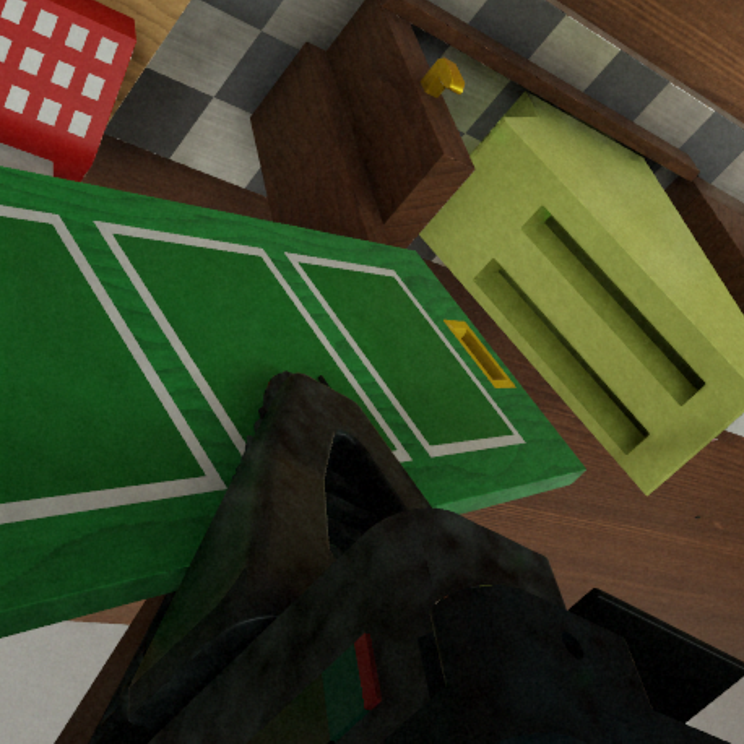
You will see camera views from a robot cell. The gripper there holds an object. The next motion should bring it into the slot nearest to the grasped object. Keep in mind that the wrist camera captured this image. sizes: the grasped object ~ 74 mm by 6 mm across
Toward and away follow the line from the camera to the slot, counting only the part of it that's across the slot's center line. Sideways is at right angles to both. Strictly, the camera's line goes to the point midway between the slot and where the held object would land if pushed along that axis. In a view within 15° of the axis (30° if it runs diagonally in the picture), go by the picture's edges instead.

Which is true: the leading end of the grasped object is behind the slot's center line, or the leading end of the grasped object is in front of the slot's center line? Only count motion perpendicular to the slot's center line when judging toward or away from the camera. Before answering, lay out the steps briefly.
Leading end at (489, 361), slot at (610, 303)
Gap along the axis ≈ 87.3 mm
Pushed straight in, it lands at (605, 303)
Its miss has a component of 4.5 px away from the viewer
Scale that way ≈ 2.8 px/mm
Offset = 4.5 / 2.8 = 1.6 mm
Answer: Behind

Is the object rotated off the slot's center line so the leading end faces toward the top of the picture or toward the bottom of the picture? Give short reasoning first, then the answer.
Leading end at (489, 361)
50 mm back along its center line: (386, 360)
If it were straight, that would be at (385, 413)
The difference has a component of 47.1 px toward the top of the picture
At about 4.71 px/mm, that's 47.1 / 4.71 = 10.0 mm
Its tail end leans asin(10.0 / 50) = 12° that way, so its leading end points toward the bottom of the picture
Answer: Down

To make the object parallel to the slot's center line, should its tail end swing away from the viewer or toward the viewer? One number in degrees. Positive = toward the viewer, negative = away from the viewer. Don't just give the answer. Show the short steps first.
Leading end at (489, 361)
50 mm back along its center line: (386, 360)
If it were straight, that would be at (385, 413)
The difference has a component of 20.4 px toward the viewer
At about 3.91 px/mm, that's 20.4 / 3.91 = 5.2 mm
Its tail end leans asin(5.2 / 50) = 6° that way, so its leading end points away from the viewer
Answer: -6

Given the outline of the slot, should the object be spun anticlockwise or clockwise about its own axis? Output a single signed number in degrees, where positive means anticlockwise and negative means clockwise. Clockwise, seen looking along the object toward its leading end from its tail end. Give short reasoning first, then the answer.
Across its leading end, its midline runs from (408, 258) to (577, 476)
Matched to the slot, that would run from (410, 256) to (575, 478)
So it's rolled about 1° anticlockwise
Answer: -1
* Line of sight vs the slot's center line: 22 deg
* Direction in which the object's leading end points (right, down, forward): [0.41, 0.13, 0.90]
